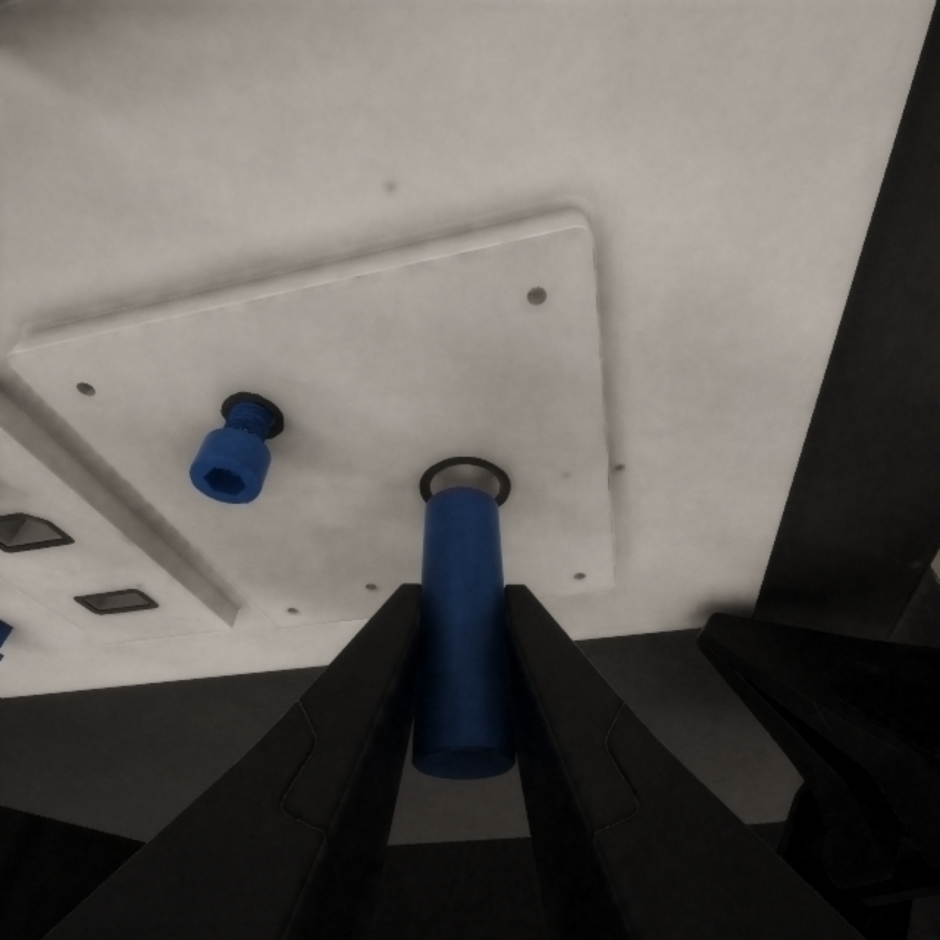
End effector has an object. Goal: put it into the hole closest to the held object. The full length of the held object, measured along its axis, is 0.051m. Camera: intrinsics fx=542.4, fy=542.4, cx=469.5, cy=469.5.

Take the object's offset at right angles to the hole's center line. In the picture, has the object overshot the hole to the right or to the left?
It has overshot to the left.

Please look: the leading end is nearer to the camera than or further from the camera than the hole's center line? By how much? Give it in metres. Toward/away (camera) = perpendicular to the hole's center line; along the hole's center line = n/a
0.005 m nearer
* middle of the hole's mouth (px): (465, 488)
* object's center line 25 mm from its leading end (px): (461, 613)
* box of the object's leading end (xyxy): [424, 484, 498, 532]
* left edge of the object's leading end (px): (424, 509)
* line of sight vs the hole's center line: 48.5 deg
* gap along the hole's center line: 0.011 m
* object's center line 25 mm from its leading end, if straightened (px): (460, 614)
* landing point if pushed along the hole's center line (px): (462, 473)
